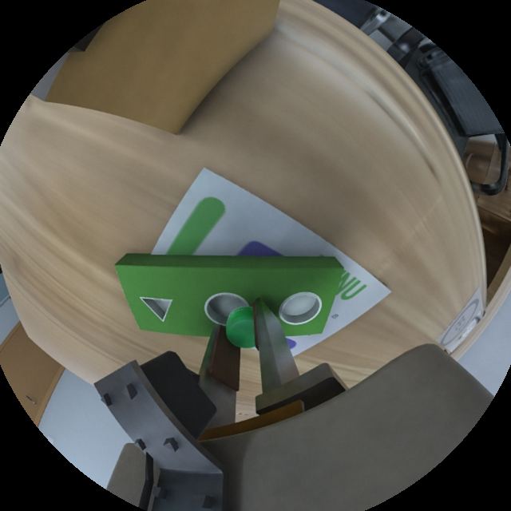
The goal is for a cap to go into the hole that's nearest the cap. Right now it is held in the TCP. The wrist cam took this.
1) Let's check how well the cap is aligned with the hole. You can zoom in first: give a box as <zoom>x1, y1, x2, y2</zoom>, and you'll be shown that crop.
<zoom>180, 240, 320, 380</zoom>
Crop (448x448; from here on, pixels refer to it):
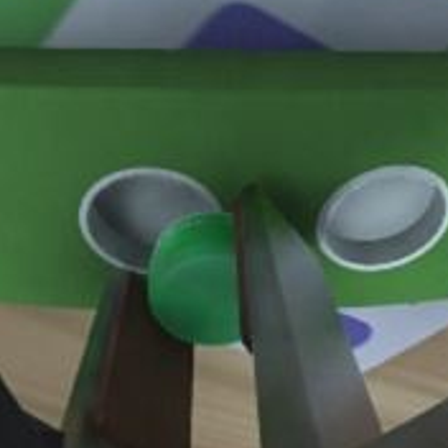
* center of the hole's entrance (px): [151, 225]
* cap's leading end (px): [213, 262]
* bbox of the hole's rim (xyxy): [86, 174, 217, 269]
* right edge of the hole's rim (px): [217, 228]
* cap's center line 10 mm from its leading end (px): [214, 288]
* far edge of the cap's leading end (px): [210, 307]
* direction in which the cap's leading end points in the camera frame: [-0.06, -0.28, 0.96]
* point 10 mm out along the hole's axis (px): [148, 255]
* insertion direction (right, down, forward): [-0.05, -0.45, 0.89]
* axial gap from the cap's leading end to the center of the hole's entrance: 3 mm
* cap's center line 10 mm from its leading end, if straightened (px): [213, 293]
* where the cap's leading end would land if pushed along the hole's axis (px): [213, 252]
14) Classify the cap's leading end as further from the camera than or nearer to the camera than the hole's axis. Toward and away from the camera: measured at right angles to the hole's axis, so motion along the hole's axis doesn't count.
further
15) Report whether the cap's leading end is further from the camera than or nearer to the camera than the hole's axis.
further
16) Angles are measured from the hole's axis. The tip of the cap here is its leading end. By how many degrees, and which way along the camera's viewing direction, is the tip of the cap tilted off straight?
10° away from the camera
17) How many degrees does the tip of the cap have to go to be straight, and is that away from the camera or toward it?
10°, toward the camera
